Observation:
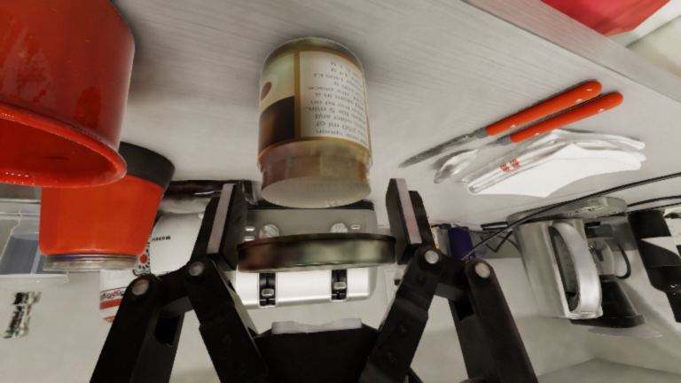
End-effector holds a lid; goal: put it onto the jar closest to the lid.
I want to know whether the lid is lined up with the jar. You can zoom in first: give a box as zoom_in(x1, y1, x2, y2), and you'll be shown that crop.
zoom_in(190, 90, 460, 360)
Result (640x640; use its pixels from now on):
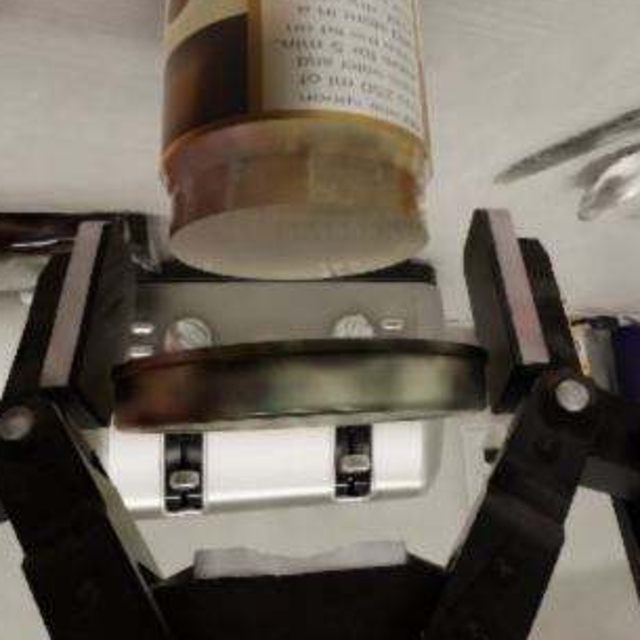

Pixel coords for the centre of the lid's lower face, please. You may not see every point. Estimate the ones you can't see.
(303, 365)

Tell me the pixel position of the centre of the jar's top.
(301, 248)

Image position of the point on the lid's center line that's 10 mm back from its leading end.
(305, 416)

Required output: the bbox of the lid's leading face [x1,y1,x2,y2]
[110, 336, 487, 384]

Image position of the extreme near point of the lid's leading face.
(302, 338)

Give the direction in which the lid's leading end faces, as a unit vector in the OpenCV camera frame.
[-0.06, -0.96, 0.29]

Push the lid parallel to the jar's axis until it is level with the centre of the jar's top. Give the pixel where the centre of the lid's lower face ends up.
(298, 210)

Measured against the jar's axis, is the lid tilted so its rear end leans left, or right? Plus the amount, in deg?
0°

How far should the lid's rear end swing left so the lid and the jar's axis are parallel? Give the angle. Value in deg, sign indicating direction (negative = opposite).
0

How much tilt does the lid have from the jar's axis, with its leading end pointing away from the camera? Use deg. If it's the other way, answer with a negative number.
-1

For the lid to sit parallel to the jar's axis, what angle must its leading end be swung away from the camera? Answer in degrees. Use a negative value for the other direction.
+1

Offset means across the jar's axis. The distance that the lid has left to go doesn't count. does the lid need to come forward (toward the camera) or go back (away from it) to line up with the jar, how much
back, 29.1 mm
